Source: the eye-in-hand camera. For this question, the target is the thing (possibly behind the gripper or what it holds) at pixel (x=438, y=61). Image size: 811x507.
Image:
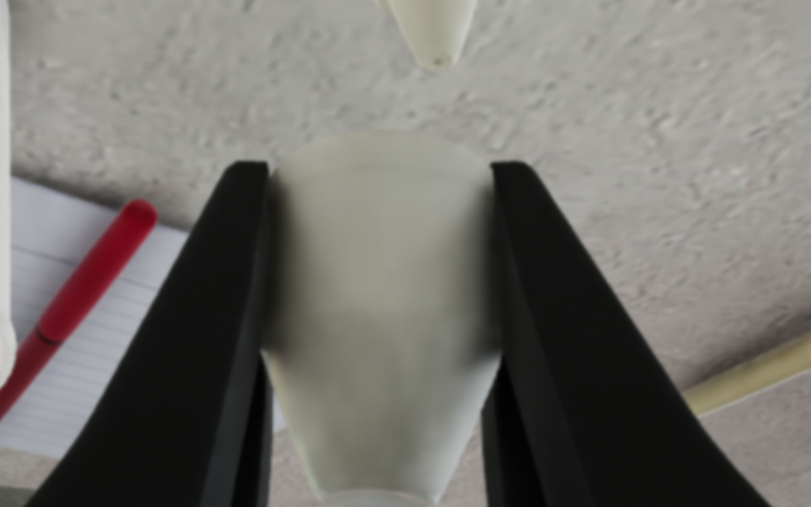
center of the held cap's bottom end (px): [384, 192]
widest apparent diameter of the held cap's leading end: 233 px
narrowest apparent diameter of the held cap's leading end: 118 px
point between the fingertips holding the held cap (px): [377, 203]
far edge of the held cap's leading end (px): [392, 245]
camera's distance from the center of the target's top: 10.3 cm
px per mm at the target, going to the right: 10.8
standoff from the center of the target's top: 15.6 mm
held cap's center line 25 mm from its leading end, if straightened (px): [404, 484]
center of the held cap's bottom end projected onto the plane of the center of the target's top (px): [374, 52]

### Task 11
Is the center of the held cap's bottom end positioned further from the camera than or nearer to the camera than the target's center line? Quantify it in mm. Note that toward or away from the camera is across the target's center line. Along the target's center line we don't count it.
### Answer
nearer, 2.2 mm

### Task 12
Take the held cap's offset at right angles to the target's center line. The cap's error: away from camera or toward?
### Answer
Toward the camera.

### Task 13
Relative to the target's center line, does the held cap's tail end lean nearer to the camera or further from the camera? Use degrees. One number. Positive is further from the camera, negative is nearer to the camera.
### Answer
3

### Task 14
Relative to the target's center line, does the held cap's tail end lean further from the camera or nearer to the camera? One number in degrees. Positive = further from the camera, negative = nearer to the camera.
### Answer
3

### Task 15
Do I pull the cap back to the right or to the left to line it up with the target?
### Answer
right
